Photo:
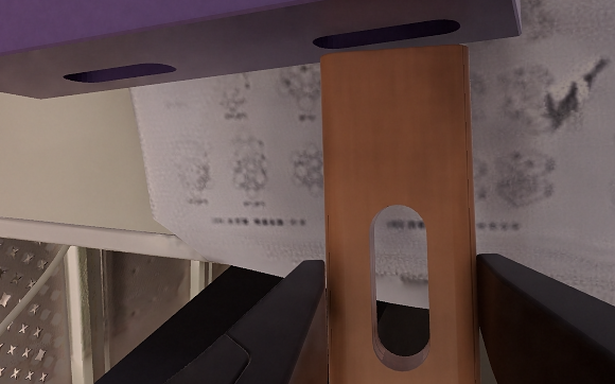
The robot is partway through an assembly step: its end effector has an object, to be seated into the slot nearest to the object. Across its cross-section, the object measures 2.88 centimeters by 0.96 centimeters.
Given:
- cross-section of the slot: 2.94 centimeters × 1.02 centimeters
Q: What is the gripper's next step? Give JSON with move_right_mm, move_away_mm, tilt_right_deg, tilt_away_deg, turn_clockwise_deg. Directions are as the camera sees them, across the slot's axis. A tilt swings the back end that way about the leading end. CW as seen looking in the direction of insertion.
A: {"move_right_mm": -1.6, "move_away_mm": 0.2, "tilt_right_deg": 1, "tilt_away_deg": 0, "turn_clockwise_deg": -11}
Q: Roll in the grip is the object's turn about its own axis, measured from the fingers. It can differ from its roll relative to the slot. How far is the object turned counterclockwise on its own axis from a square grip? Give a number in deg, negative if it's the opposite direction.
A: 11
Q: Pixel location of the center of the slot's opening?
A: (384, 35)
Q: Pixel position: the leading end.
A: (393, 54)
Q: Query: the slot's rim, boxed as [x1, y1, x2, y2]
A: [312, 19, 459, 48]
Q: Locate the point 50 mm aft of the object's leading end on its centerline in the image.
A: (401, 312)
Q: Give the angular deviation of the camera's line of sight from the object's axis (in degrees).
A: 77°
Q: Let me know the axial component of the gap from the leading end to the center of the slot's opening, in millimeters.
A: 4.0 mm
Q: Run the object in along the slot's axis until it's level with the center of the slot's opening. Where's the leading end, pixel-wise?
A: (392, 34)
